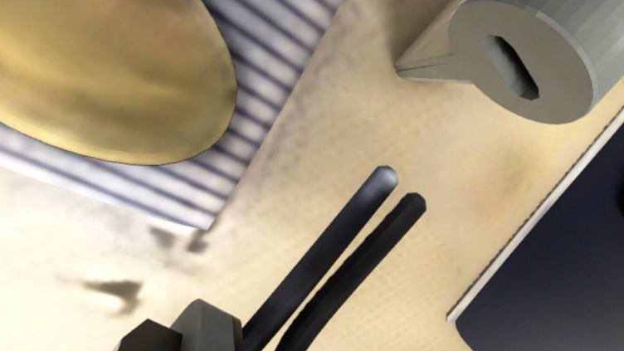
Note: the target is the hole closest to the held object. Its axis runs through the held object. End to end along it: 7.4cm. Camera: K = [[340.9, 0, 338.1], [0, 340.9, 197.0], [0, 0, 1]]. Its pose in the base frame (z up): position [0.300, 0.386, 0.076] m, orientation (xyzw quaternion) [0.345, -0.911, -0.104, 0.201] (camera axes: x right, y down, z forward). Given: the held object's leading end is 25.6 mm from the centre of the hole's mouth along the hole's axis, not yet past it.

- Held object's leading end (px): (407, 183)
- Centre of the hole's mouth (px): (511, 69)
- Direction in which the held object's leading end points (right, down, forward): [0.66, -0.75, 0.02]
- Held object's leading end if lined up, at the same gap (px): (406, 183)
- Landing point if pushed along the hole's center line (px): (517, 63)

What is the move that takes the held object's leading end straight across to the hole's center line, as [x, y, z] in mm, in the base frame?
[-1.1, 0.0, -2.0]

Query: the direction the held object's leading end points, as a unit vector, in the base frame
[-0.02, -1.00, -0.06]

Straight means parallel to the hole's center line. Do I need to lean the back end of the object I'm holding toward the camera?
No.

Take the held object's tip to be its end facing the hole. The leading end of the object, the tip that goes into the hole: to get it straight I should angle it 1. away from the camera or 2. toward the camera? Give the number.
2

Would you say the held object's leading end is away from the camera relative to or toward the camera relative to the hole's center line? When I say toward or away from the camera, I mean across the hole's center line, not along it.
Toward

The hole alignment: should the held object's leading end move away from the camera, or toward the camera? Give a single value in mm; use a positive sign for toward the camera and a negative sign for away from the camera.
-2.3

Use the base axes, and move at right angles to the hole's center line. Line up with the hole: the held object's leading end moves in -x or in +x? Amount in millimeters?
-x, 1.1 mm

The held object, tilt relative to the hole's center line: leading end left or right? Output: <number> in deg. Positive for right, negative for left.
-1.1

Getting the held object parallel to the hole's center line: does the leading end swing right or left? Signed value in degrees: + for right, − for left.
1.1
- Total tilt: 3.9 degrees
